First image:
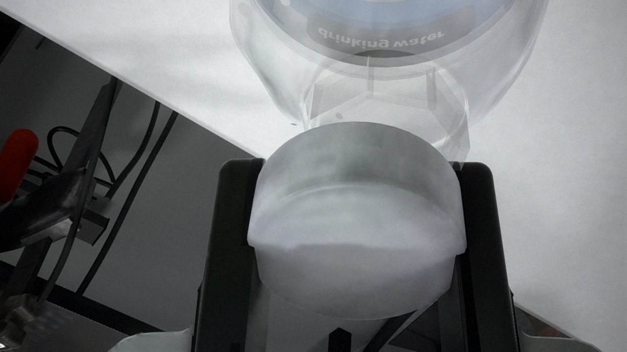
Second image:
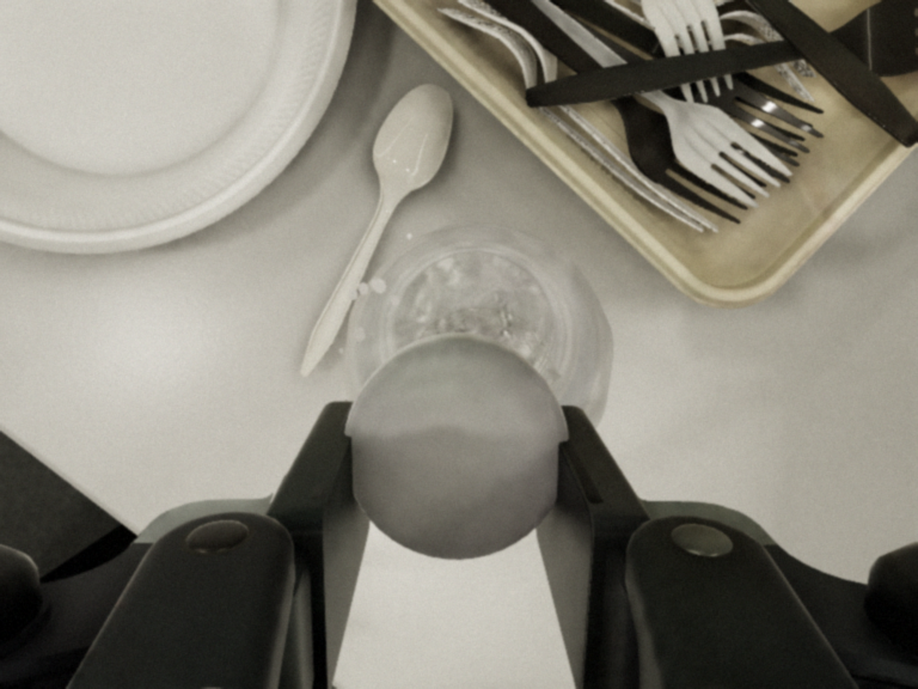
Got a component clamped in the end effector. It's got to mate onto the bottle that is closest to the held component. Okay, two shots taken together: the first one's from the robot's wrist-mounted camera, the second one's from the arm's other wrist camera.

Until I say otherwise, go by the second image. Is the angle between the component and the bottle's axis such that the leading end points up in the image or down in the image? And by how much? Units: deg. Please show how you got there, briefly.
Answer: Leading end at [456, 431]
10 mm back along its center line: [456, 448]
If it were straight, that would be at [455, 448]
The difference has a component of 0.3 px down in the image
At about 7.45 px/mm, that's 0.3 / 7.45 = 0.0 mm
Its back end leans asin(0.0 / 10) = 0° that way
=> 0°

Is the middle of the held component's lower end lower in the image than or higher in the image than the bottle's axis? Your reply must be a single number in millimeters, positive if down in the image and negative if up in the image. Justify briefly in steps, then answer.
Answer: Leading end at [456, 431], bottle at [482, 392]
Gap along the axis ≈ 2.0 mm
Pushed straight on, it lands at [457, 428]
Its miss has a component of 36.6 px down in the image
Scale that way ≈ 6.56 px/mm
Offset = 36.6 / 6.56 = 5.6 mm
=> 5.6
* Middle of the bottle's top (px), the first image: [384, 158]
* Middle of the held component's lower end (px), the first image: [357, 195]
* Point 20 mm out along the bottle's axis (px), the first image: [383, 268]
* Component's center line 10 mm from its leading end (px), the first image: [355, 248]
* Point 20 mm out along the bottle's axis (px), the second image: [486, 419]
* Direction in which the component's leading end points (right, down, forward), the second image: [0.00, -0.09, 1.00]
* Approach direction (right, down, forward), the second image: [0.02, -0.09, 1.00]
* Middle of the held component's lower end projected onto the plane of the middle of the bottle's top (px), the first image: [357, 186]
